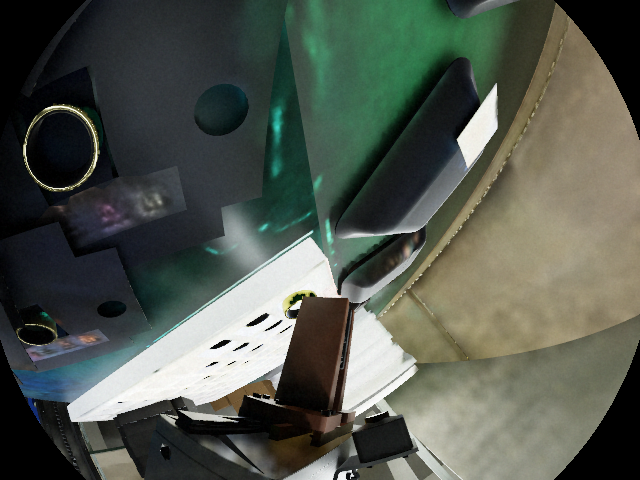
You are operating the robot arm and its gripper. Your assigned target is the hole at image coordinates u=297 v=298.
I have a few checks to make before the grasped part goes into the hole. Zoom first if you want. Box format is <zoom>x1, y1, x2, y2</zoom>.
<zoom>240, 220, 340, 320</zoom>
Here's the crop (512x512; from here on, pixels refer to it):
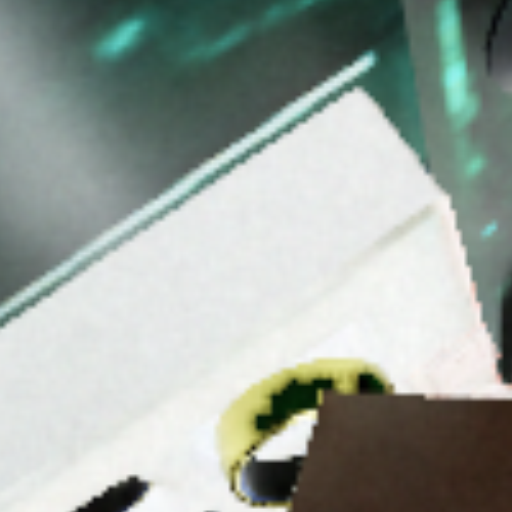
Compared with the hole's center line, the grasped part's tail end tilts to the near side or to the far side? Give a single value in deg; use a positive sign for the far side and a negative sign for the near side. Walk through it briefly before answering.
If it were straight, the grasped part would be seen about 73° from end-on
It's seen about 60° from end-on
Its tail end leans 73 - 60 = 13° to the near side, so its leading end points to the far side
=> -13
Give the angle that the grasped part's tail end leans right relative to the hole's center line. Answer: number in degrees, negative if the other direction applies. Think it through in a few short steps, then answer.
Leading end at (301, 412)
10 mm back along its center line: (330, 479)
If it were straight, that would be at (346, 478)
The difference has a component of 13.7 px left
At about 8.34 px/mm, that's 13.7 / 8.34 = 1.6 mm
Its tail end leans asin(1.6 / 10) = 9° that way, so its leading end points right
=> -9
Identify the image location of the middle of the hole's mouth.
(296, 401)
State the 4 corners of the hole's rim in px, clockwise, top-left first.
(183, 438), (362, 316), (394, 367), (241, 472)
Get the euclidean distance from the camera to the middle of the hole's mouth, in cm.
16.1 cm
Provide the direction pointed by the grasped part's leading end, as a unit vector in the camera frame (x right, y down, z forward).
[-0.38, -0.65, 0.66]
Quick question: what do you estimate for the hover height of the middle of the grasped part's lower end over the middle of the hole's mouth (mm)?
5.9
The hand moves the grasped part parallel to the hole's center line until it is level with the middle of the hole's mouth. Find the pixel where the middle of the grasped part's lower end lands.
(277, 375)
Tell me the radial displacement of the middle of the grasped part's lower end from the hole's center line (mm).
13.6
